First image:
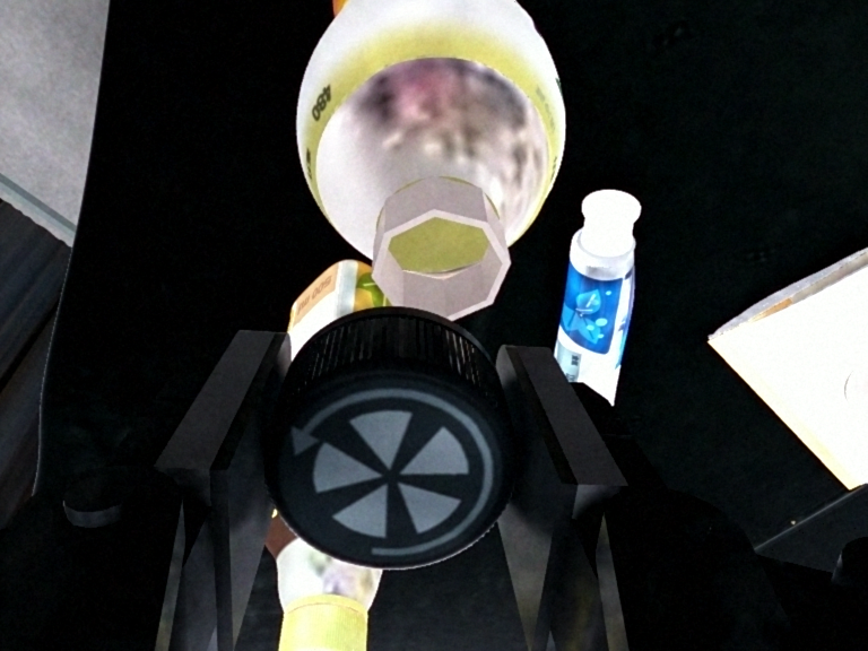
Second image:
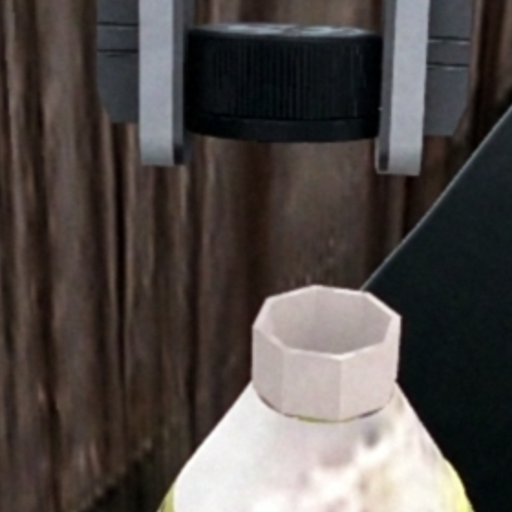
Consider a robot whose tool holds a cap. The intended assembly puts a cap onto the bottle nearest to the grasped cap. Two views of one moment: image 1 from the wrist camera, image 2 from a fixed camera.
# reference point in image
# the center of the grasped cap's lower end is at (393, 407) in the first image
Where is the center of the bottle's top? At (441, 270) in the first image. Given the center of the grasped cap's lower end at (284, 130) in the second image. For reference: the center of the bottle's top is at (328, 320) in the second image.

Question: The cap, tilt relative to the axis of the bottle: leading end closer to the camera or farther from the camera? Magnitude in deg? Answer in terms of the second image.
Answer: 16° closer

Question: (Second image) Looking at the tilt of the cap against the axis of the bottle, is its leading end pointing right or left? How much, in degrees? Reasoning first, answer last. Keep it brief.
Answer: Leading end at (284, 130)
10 mm back along its center line: (285, 68)
If it were straight, that would be at (285, 72)
The difference has a component of 0.5 px left
At about 6.27 px/mm, that's 0.5 / 6.27 = 0.1 mm
Its rear end leans asin(0.1 / 10) = 1° that way, so its leading end points right
So: 1° right

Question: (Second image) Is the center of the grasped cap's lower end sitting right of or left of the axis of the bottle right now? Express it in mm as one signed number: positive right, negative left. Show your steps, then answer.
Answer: Leading end at (284, 130), bottle at (328, 320)
Gap along the axis ≈ 35.2 mm
Pushed straight on, it lands at (280, 318)
Its miss has a component of 47.4 px left
Scale that way ≈ 5.79 px/mm
Offset = 47.4 / 5.79 = 8.2 mm
So: -8.2
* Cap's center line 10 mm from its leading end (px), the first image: (392, 447)
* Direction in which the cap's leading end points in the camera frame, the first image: [-0.04, -0.41, 0.91]
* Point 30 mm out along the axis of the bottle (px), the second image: (333, 162)
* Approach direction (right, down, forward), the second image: [-0.06, 0.85, 0.52]
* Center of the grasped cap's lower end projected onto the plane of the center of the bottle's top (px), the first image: (397, 266)

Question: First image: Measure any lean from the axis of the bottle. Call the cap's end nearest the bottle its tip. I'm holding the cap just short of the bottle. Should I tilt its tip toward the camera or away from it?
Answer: Toward the camera.

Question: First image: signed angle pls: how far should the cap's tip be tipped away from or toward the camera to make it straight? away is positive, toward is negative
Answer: -16°

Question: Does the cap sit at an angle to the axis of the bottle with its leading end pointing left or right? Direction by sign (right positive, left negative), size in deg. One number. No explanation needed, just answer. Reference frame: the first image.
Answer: -1
